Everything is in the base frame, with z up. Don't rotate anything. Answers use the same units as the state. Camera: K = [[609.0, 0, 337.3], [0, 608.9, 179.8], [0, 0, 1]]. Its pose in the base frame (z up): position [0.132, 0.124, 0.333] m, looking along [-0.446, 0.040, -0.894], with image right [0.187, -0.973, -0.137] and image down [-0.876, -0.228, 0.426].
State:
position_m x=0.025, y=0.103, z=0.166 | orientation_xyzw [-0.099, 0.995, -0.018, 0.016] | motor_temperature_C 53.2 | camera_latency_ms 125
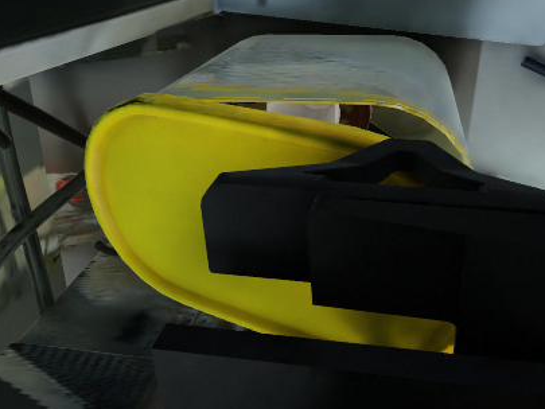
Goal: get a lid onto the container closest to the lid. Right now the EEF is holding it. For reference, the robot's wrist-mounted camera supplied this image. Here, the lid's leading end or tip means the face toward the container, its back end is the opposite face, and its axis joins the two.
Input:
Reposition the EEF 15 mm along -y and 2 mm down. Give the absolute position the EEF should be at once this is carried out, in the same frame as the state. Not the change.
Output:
x=0.025, y=0.088, z=0.164
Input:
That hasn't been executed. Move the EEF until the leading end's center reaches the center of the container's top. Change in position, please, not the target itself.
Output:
x=-0.005, y=0.001, z=-0.032
